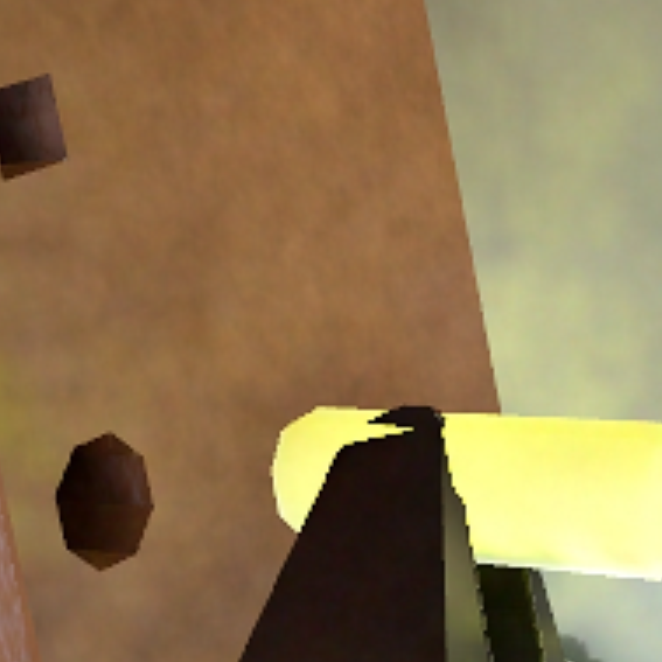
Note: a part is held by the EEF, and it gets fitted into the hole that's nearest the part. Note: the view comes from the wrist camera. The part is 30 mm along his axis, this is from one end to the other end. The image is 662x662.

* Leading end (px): (299, 475)
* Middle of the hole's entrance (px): (105, 501)
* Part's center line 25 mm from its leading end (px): (618, 495)
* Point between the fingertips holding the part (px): (431, 414)
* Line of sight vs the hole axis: 44 degrees
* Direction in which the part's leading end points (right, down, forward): [-0.76, 0.05, 0.65]
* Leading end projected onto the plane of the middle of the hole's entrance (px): (114, 465)
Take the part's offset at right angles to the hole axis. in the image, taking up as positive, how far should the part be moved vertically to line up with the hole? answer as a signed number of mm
-3 mm
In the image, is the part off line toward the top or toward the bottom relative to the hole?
Toward the top
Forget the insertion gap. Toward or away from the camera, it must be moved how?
Toward the camera
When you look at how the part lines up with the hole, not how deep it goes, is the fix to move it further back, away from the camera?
No
